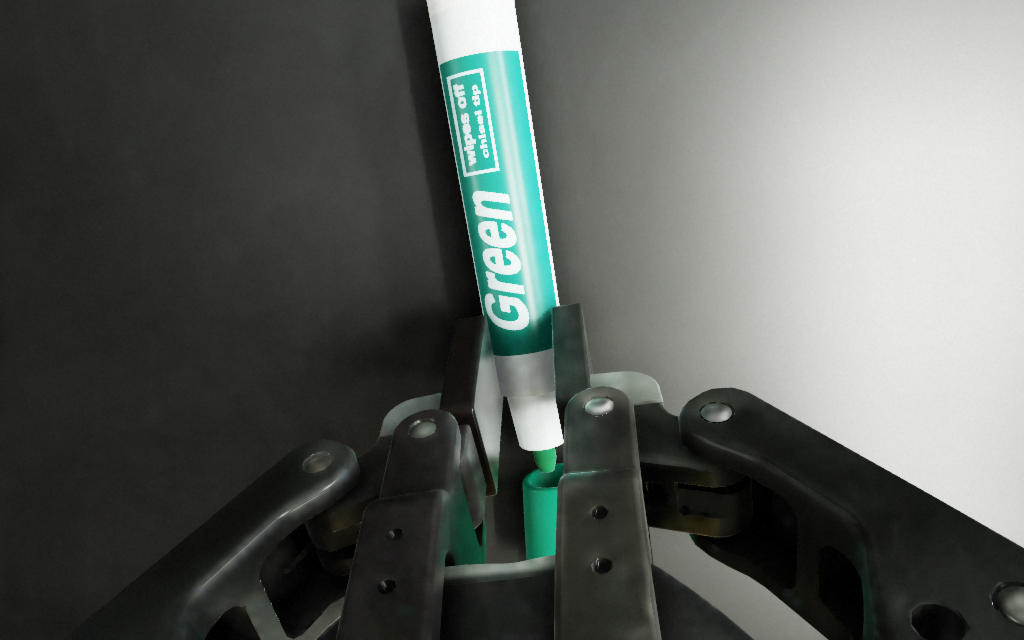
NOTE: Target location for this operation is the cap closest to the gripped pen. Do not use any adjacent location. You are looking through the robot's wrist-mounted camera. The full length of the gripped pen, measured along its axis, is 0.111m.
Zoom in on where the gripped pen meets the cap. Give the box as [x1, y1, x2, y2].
[420, 360, 640, 580]
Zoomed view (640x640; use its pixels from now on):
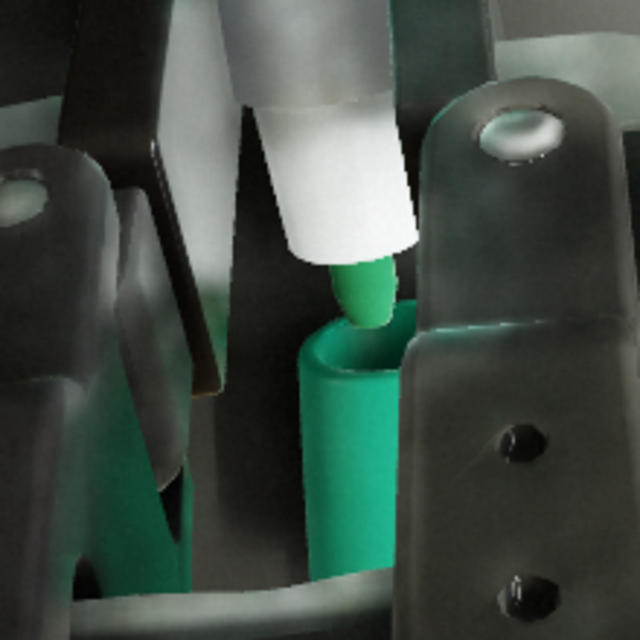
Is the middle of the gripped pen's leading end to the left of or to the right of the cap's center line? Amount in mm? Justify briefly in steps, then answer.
Leading end at (371, 323), cap at (394, 337)
Gap along the axis ≈ 2.3 mm
Pushed straight in, it lands at (375, 349)
Its miss has a component of 20.6 px left
Scale that way ≈ 12.18 px/mm
Offset = 20.6 / 12.18 = 1.7 mm
Final answer: 1.7 mm left
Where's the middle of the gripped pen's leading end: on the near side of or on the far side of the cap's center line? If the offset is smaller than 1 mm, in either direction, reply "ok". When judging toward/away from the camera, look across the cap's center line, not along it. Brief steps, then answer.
Leading end at (371, 323), cap at (394, 337)
Gap along the axis ≈ 2.3 mm
Pushed straight in, it lands at (375, 349)
Its miss has a component of 8.2 px to the near side
Scale that way ≈ 4.68 px/mm
Offset = 8.2 / 4.68 = 1.8 mm
Final answer: Near side
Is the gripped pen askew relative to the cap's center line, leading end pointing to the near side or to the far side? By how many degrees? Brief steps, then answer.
Leading end at (371, 323)
20 mm back along its center line: (332, 88)
If it were straight, that would be at (332, 89)
The difference has a component of 1.0 px to the far side
At about 3.35 px/mm, that's 1.0 / 3.35 = 0.3 mm
Its back end leans asin(0.3 / 20) = 1° that way, so its leading end points to the near side
Final answer: 1° to the near side
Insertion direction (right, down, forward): [0.16, 0.97, 0.17]
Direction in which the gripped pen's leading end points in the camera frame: [0.16, 0.97, 0.16]
